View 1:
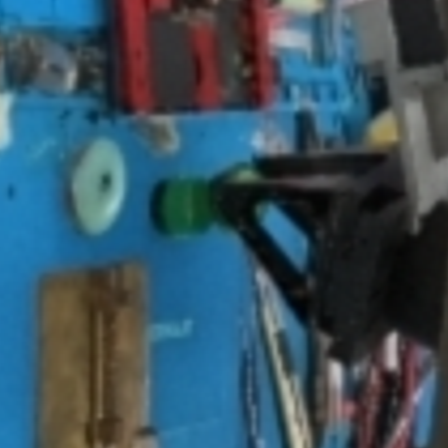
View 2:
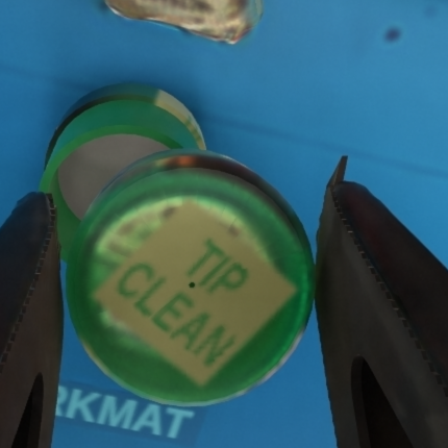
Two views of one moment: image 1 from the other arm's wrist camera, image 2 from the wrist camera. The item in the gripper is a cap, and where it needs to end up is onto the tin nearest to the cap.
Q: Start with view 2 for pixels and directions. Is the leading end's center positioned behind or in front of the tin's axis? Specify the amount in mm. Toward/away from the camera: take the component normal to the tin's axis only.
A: 2.9 mm behind

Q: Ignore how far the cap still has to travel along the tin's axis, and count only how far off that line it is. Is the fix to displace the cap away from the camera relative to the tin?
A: No

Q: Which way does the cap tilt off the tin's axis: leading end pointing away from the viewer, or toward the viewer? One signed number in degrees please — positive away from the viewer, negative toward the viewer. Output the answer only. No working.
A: 17
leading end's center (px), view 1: [226, 204]
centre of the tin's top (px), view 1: [200, 205]
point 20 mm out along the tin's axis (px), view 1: [233, 202]
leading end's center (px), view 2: [185, 254]
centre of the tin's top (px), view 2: [123, 207]
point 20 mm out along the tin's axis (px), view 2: [117, 274]
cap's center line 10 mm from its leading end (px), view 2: [189, 271]
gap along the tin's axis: 9.6 mm
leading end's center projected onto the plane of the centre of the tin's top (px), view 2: [183, 224]
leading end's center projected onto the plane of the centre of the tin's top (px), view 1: [211, 205]
